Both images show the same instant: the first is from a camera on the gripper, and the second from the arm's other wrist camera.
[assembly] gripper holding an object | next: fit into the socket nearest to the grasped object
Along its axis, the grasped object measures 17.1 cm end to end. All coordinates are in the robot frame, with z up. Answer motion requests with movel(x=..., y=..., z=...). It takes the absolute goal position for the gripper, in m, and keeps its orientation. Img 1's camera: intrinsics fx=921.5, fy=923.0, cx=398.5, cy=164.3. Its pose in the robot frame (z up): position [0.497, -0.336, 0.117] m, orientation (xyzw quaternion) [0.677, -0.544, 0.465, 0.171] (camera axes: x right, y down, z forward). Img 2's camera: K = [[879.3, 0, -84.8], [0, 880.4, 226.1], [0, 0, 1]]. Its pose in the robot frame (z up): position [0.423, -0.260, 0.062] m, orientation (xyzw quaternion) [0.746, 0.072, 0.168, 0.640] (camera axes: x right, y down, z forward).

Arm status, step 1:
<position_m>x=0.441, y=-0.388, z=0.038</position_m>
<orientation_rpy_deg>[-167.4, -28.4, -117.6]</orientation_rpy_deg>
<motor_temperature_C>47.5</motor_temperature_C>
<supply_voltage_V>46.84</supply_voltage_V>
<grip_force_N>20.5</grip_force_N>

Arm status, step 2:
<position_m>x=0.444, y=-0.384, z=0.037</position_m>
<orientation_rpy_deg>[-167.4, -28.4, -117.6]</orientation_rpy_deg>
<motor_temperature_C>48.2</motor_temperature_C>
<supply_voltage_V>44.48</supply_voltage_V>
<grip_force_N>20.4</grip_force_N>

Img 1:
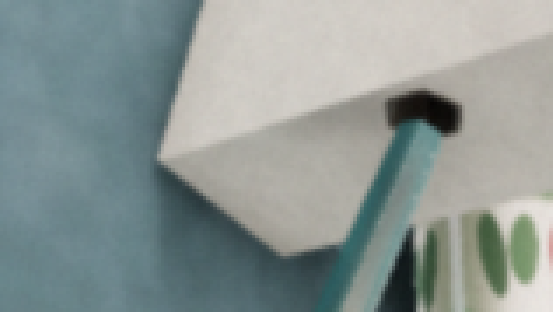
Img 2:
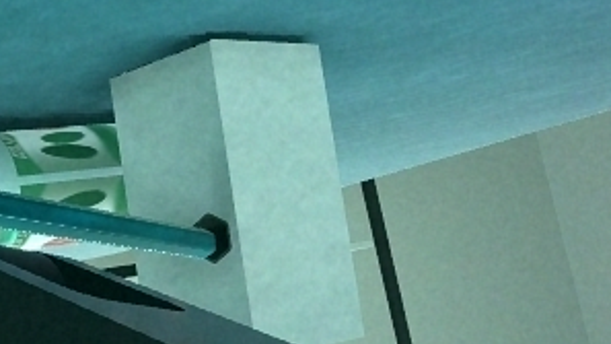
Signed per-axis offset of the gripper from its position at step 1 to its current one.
x=0.003, y=0.004, z=-0.001
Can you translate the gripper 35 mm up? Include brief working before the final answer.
Now at x=0.444, y=-0.384, z=0.037
Move by x=0.000, y=0.000, z=0.035
x: 0.444 + 0.000 = 0.444
y: -0.384 + 0.000 = -0.384
z: 0.037 + 0.035 = 0.072
Answer: movel(x=0.444, y=-0.384, z=0.072)
